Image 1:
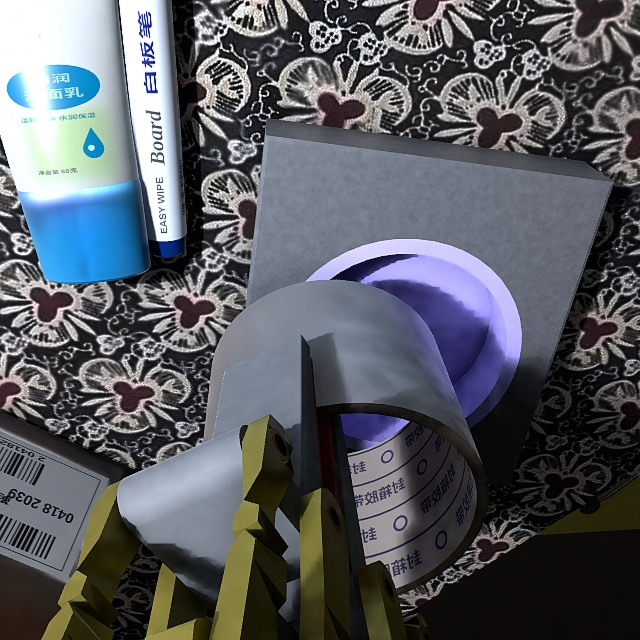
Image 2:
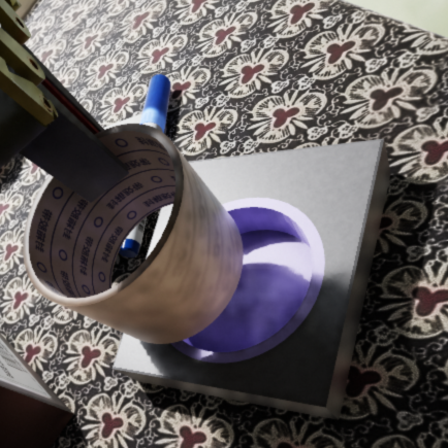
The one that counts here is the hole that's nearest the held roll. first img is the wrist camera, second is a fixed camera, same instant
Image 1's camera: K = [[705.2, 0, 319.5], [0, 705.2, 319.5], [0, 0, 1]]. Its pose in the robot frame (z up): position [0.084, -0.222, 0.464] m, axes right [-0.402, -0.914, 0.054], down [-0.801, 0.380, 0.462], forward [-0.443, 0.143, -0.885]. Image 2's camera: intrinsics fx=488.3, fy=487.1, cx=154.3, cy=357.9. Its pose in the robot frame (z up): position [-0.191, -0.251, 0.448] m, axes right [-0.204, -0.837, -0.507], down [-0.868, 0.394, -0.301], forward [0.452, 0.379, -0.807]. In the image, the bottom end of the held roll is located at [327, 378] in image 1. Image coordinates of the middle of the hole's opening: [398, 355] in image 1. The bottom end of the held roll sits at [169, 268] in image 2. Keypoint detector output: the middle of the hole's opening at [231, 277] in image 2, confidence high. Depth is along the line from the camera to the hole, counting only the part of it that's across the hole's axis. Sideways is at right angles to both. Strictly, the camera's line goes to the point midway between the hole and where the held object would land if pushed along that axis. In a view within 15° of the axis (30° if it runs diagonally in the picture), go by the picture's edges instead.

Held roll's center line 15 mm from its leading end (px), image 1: [330, 406]
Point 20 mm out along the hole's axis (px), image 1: [407, 385]
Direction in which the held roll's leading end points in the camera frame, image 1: [-0.06, -0.54, 0.84]
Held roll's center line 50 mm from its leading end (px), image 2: [112, 225]
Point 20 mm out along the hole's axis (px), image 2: [214, 258]
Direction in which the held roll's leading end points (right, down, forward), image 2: [0.51, 0.21, 0.83]
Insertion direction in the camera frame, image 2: [0.51, 0.30, 0.81]
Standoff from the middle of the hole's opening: 15.3 mm
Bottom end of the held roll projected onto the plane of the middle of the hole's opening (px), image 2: [183, 281]
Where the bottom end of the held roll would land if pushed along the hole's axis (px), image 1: [324, 356]

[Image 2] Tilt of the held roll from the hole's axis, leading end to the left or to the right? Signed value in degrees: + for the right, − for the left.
3.4

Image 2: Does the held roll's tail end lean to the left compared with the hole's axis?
Yes

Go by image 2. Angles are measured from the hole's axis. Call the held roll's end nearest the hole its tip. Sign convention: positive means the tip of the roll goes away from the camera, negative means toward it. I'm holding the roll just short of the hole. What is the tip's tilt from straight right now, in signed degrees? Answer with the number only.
4.1

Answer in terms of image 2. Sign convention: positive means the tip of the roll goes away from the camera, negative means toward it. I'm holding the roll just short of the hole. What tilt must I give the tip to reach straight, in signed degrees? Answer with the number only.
-4.1

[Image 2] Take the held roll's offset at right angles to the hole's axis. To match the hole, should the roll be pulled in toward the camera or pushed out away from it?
Pulled in

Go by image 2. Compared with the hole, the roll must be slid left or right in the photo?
Right

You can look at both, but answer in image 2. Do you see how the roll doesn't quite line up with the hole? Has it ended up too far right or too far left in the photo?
It's ended up too far left.
